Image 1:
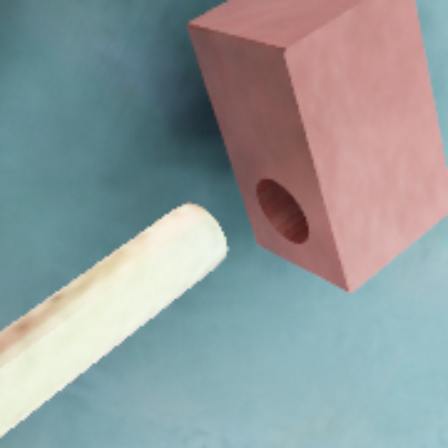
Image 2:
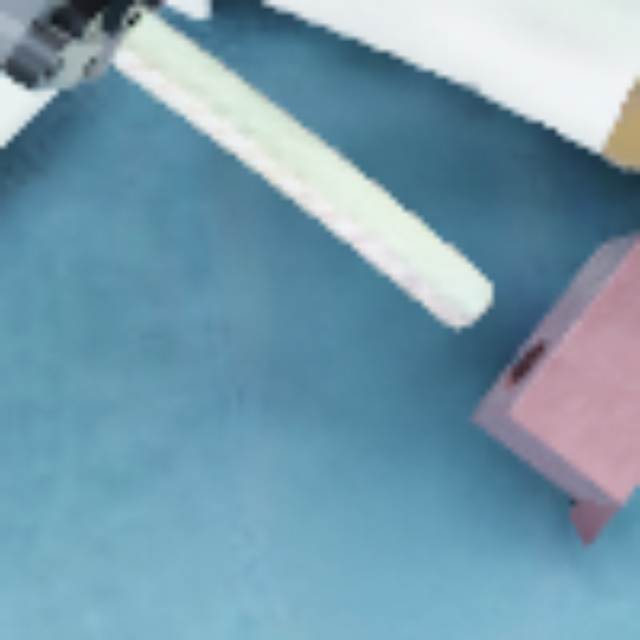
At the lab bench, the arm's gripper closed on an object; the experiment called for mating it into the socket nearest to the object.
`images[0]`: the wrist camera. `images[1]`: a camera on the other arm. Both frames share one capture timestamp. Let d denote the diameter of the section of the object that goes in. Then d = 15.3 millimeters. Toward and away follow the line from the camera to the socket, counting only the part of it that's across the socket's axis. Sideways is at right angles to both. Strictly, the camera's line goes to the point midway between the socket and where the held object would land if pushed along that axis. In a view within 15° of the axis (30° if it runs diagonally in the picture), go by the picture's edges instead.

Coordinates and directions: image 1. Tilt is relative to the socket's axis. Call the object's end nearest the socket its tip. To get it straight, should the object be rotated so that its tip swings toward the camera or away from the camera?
Toward the camera

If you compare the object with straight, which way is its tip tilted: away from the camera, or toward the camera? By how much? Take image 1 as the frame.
Away from the camera, 6 degrees

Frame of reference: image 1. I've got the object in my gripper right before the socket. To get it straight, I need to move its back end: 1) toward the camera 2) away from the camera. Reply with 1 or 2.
2

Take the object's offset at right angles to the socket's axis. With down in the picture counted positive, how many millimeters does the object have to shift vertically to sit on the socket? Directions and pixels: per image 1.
6.5 mm

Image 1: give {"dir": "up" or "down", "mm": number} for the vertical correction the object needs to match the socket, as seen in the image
{"dir": "down", "mm": 6.5}
